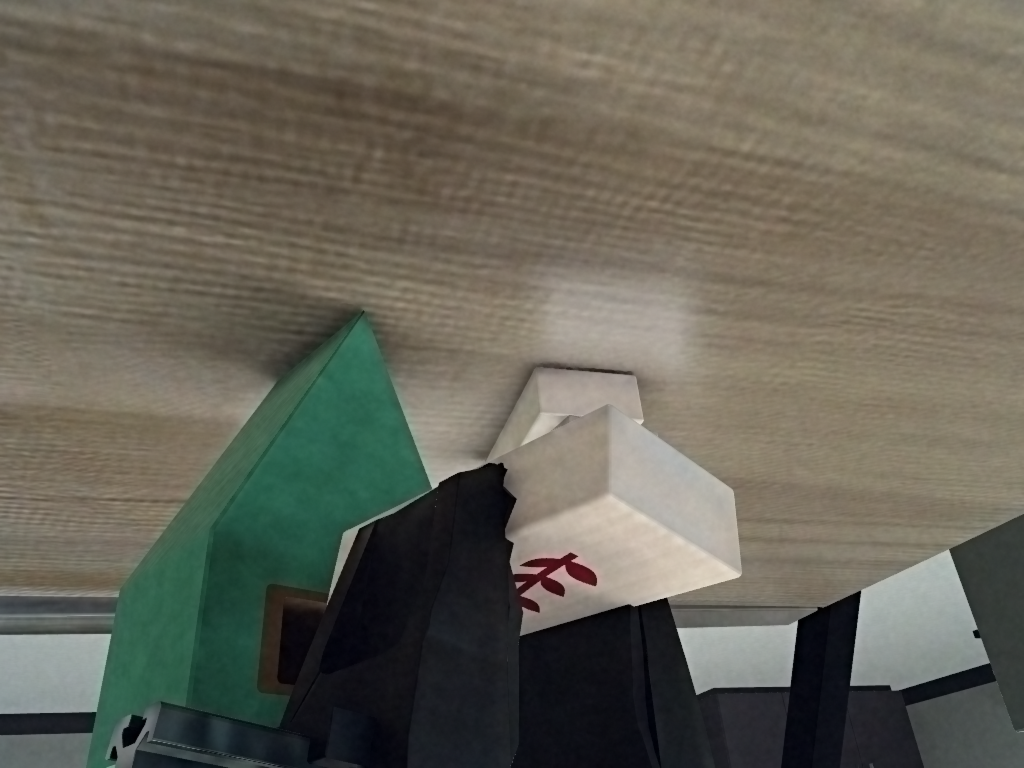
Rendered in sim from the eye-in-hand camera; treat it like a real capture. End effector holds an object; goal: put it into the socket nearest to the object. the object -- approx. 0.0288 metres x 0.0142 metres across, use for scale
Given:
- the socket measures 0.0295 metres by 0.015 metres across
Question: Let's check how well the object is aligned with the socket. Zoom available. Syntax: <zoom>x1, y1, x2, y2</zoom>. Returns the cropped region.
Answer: <zoom>180, 138, 810, 768</zoom>
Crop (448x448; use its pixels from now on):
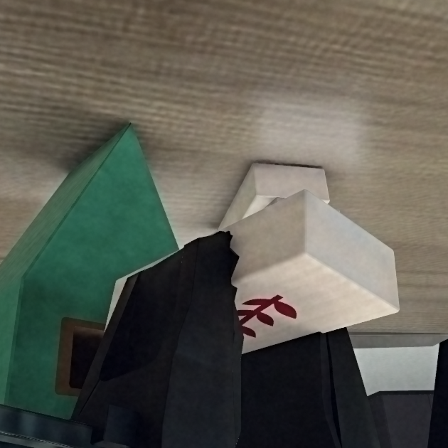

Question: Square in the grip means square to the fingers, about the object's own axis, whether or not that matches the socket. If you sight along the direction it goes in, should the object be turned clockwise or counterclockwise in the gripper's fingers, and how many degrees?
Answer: Counterclockwise, 2.1 degrees

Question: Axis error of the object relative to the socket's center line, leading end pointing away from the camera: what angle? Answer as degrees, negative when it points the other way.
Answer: -0.2

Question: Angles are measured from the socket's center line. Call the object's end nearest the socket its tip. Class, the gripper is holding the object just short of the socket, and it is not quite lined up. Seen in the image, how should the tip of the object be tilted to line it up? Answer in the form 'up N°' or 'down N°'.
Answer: down 1.7°

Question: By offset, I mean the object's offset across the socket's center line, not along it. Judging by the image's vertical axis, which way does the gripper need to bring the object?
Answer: Down

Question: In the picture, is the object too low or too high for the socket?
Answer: It's too high in the picture.

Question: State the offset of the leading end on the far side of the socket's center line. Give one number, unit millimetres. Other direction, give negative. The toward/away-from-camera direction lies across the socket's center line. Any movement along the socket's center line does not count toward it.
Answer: 3.0

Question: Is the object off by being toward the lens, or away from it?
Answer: Away from the lens, 3.0 mm.

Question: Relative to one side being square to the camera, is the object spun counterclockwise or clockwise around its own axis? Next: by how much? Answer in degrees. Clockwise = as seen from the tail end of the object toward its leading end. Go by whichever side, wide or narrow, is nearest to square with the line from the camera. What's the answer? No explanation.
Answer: Clockwise, 35.0°

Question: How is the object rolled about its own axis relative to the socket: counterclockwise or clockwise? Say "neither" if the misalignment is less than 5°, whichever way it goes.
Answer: Clockwise

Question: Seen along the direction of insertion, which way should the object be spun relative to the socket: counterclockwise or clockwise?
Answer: It should be spun counterclockwise.
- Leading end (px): (156, 325)
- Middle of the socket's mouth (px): (122, 362)
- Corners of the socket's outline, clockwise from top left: (74, 325), (168, 341), (168, 397), (68, 388)
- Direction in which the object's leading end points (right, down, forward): [-0.70, 0.39, 0.60]
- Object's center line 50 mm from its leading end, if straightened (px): (307, 260)
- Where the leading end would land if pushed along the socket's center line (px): (125, 339)
